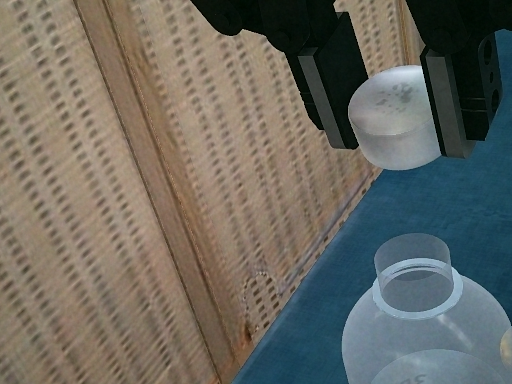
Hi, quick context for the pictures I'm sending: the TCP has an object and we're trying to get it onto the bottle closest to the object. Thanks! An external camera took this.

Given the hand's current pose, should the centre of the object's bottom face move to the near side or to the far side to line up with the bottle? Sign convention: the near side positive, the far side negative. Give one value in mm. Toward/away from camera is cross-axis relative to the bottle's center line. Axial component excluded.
1.5
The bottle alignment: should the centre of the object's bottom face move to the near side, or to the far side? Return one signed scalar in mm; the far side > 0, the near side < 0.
-1.5
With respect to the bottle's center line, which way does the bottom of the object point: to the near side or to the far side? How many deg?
far side, 13°
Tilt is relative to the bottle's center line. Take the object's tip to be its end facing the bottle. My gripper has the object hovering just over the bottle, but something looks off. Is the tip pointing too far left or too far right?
Too far right.
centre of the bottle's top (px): (416, 286)
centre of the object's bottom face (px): (408, 133)
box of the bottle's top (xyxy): [371, 257, 462, 317]
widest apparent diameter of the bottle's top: 91 px
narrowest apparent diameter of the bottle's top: 59 px
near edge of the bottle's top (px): (421, 317)
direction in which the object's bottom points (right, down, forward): [0.36, 0.64, 0.68]
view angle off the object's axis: 47°
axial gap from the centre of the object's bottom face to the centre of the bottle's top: 59.9 mm
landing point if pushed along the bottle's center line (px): (430, 281)
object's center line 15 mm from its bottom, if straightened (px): (401, 90)
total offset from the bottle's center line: 5.3 mm
